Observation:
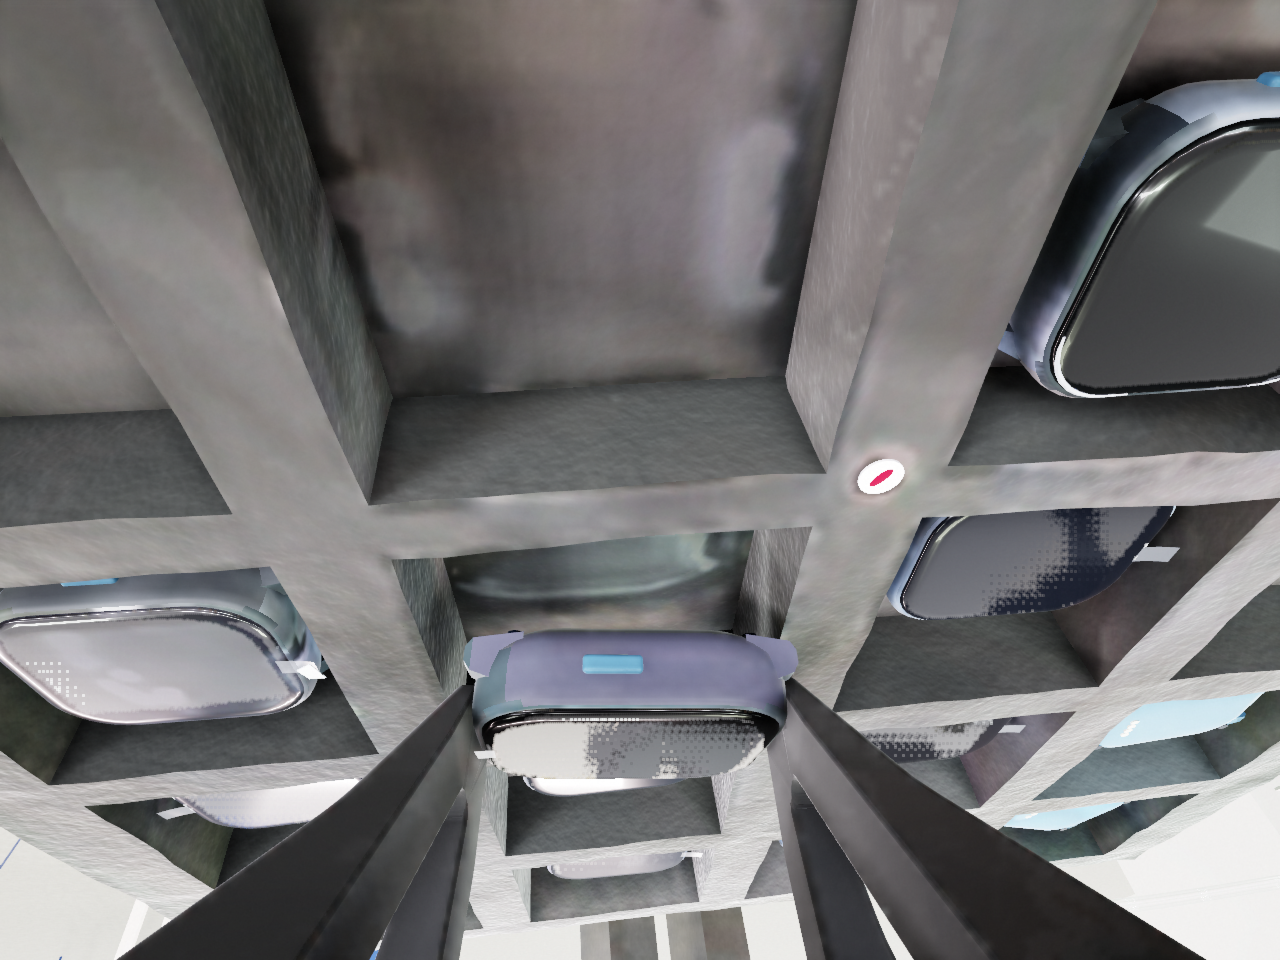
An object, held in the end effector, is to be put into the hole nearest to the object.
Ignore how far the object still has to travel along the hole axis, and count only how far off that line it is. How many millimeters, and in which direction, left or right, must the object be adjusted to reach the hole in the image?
2.8 mm, left
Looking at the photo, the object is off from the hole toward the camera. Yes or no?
Yes
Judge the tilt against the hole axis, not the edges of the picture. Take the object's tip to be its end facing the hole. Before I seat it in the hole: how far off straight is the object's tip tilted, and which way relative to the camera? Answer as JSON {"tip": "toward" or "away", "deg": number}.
{"tip": "toward", "deg": 9}
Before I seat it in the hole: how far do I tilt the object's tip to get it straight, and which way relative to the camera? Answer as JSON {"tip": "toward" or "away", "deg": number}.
{"tip": "away", "deg": 9}
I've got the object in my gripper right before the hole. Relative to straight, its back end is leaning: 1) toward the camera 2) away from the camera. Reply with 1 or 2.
2
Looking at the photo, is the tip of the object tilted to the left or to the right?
To the right.
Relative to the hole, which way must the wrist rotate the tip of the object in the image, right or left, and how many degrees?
Left, 5 degrees
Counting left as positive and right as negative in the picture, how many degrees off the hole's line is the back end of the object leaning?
5°
